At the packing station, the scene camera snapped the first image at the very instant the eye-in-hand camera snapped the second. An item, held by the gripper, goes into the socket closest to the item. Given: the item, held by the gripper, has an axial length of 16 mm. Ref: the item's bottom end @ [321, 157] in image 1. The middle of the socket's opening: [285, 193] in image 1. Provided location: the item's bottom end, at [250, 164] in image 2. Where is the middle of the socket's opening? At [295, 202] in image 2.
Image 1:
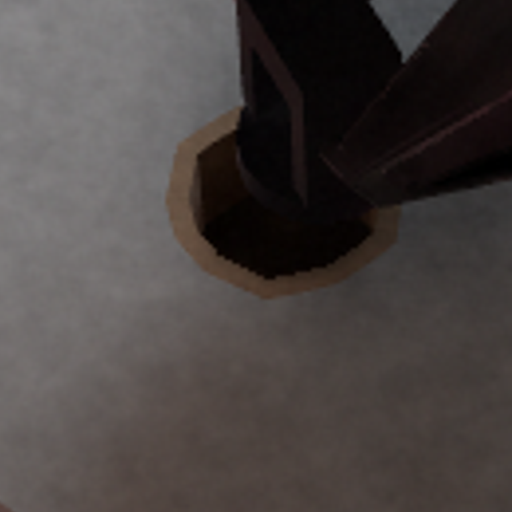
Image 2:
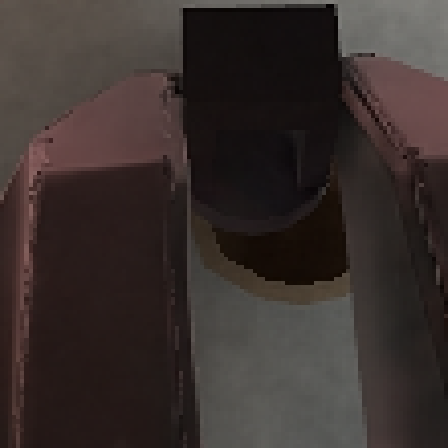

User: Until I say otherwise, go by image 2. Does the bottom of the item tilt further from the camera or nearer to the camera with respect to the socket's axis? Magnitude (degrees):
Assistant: Nearer, 0.4°
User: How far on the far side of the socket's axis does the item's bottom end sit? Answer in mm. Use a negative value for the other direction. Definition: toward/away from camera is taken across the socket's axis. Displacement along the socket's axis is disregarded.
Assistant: -2
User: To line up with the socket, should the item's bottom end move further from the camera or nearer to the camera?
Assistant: Further
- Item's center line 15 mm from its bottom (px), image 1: [318, 26]
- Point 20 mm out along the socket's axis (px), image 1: [278, 24]
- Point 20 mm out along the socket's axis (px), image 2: [318, 77]
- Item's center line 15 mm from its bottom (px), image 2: [261, 60]
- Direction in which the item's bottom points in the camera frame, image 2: [0.01, 0.47, 0.88]
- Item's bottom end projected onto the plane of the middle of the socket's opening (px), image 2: [244, 215]
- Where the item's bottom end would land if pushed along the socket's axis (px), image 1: [323, 229]
